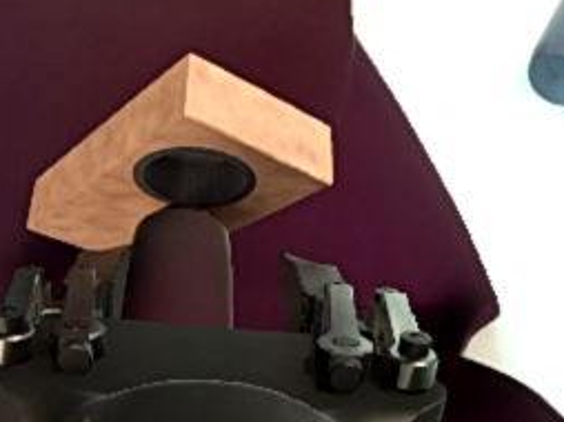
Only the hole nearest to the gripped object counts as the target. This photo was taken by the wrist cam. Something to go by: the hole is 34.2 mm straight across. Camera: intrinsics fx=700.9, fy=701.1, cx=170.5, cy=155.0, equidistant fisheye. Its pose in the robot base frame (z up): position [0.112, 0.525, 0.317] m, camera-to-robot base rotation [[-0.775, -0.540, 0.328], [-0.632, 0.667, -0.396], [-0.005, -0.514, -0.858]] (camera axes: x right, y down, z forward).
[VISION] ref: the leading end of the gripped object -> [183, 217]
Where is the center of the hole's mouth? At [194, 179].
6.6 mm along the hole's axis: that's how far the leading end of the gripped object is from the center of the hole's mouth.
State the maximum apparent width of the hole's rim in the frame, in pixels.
103
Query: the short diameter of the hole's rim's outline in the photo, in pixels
50
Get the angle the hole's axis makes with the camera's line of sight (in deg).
61
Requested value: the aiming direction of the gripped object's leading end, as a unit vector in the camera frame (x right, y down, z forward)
[0.08, -0.72, 0.69]
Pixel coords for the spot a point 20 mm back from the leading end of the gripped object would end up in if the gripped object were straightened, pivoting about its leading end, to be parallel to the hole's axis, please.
[179, 271]
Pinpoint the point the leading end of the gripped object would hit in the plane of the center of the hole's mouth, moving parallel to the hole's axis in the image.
[185, 200]
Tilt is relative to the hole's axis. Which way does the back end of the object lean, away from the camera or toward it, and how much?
Toward the camera, 13 degrees.
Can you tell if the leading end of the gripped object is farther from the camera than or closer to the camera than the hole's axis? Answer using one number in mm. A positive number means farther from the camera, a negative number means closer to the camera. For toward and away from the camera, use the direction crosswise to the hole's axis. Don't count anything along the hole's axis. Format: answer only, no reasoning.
+15.9
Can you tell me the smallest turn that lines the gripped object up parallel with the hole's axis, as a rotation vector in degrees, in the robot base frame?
[-11, -7, 0]
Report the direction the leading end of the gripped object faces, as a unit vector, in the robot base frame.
[0.56, -0.80, -0.22]
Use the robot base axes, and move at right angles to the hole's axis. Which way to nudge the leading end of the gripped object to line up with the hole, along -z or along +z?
+z
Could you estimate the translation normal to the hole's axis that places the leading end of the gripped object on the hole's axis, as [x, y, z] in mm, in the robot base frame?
[-2.3, -1.6, 15.8]
